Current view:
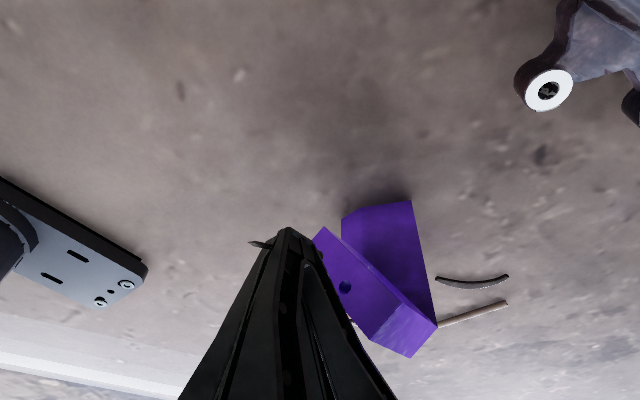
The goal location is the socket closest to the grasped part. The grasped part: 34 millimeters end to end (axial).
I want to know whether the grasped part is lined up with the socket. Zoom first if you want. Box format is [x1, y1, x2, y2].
[200, 140, 400, 340]
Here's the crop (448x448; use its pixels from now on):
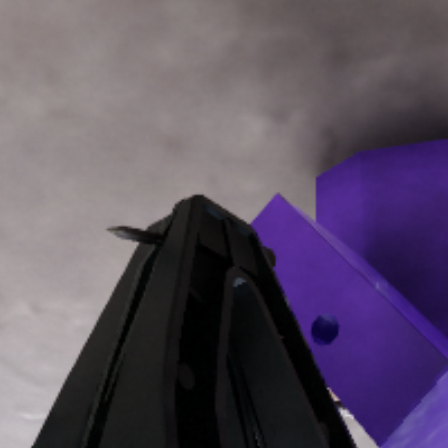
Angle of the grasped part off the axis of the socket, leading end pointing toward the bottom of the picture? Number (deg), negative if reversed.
-12
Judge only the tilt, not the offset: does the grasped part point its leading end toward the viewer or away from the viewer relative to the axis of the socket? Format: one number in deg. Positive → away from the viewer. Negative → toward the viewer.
9
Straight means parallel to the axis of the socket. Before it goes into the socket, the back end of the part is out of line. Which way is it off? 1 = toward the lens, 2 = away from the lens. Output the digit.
1
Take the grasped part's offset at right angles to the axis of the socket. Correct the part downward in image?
Yes
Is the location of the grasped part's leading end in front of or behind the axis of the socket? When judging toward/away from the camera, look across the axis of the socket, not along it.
In front
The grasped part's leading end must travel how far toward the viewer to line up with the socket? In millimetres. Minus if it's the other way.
-6
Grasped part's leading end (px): (264, 260)
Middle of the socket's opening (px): (324, 329)
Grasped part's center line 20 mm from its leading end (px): (180, 243)
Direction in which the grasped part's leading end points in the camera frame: [0.55, 0.23, 0.81]
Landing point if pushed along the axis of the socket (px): (360, 324)
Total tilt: 15°
